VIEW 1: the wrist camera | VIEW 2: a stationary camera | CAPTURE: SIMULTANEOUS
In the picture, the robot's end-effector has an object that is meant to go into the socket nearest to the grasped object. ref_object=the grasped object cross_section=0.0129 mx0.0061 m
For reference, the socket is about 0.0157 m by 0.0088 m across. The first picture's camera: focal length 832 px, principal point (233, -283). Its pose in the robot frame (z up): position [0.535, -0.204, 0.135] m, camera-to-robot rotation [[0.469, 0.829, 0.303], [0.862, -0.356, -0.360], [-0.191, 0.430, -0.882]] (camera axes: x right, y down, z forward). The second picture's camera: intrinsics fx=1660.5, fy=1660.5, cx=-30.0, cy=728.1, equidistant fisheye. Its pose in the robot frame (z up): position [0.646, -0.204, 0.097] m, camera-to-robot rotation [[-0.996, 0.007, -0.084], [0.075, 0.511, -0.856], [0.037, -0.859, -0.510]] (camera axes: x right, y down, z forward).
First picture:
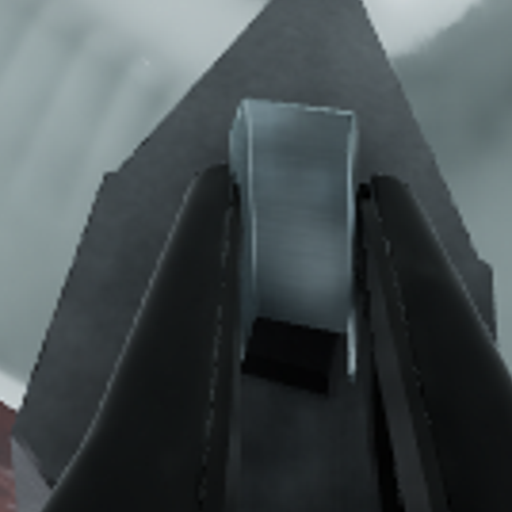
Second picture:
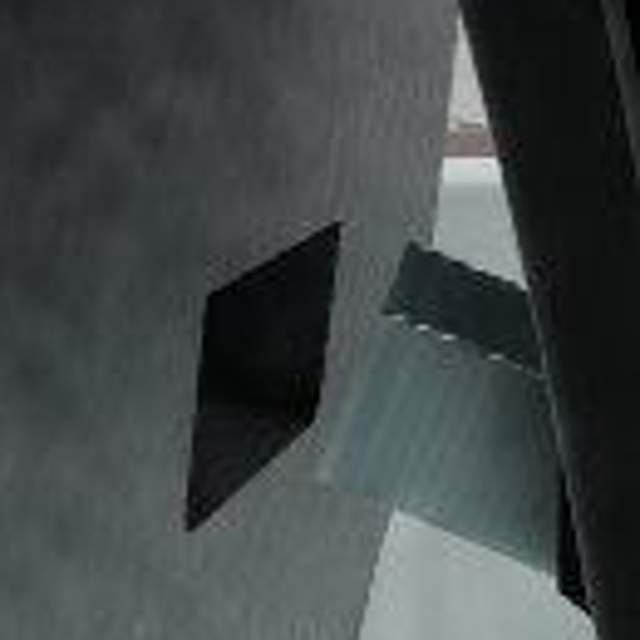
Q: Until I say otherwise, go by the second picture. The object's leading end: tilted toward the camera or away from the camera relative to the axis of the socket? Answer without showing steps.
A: Toward

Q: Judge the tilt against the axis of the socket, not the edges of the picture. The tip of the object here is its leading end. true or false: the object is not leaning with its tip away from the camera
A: true

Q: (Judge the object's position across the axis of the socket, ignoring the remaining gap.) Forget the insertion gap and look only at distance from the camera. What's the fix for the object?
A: Move it away from the camera.

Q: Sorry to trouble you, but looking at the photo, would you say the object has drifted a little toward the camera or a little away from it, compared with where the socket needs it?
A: toward

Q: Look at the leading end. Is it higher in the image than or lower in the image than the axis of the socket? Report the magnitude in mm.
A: 1.3 mm higher

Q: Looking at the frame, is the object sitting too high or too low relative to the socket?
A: Too high

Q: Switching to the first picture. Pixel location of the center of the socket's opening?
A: (275, 339)

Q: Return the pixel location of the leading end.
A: (300, 346)

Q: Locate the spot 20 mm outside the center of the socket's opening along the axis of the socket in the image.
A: (292, 238)

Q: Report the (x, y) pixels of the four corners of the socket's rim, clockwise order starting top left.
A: (219, 284), (343, 316), (336, 398), (203, 362)

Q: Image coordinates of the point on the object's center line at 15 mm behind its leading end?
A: (297, 236)

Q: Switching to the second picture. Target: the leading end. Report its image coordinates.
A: (365, 350)

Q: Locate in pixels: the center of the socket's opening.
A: (269, 365)

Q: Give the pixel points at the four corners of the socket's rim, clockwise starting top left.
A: (205, 295), (341, 218), (317, 419), (181, 542)

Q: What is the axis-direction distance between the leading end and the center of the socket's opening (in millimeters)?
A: 4.3

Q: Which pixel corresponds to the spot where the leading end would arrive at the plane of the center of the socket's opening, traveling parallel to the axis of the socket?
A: (249, 325)

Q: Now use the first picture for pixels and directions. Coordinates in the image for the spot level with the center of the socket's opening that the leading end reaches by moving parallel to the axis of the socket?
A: (296, 366)
